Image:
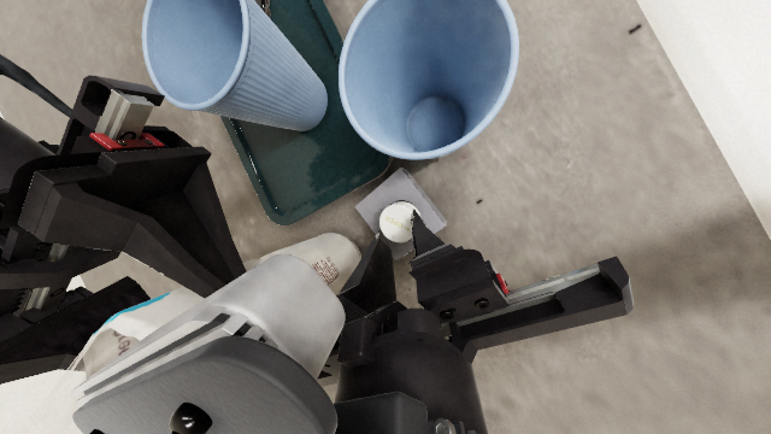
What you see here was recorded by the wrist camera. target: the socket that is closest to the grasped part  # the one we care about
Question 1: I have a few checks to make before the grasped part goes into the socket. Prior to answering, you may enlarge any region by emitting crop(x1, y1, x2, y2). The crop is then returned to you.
crop(340, 160, 470, 290)
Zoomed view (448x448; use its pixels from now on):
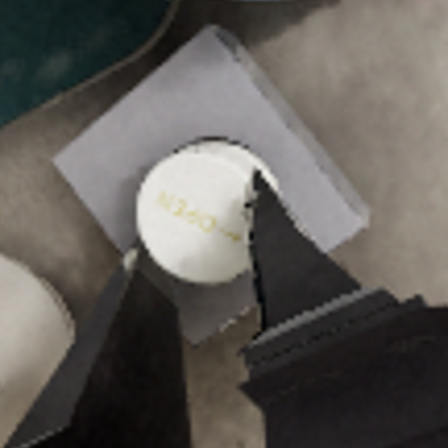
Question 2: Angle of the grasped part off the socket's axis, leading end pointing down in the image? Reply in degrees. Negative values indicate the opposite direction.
-5
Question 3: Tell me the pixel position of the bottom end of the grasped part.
[218, 205]
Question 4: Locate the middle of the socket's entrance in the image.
[213, 200]
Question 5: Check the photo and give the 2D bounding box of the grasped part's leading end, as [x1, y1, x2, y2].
[158, 141, 281, 266]
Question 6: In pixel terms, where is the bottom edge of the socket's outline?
[212, 263]
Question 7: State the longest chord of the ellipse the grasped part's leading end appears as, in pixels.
128
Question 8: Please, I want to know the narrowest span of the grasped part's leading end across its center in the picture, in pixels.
119
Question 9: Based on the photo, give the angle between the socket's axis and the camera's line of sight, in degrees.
14
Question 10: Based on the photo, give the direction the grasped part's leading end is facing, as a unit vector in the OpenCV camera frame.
[0.35, -0.20, 0.91]
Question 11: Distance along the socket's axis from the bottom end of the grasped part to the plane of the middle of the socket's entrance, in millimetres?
Unclear when looking along the axis: probably 0 to 19 mm. A side view would settle it.
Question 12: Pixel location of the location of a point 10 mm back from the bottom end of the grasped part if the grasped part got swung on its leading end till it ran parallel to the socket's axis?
[209, 211]
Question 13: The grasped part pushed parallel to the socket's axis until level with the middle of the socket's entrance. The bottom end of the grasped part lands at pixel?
[226, 199]
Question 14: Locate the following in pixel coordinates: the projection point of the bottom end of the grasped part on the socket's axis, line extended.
[204, 206]
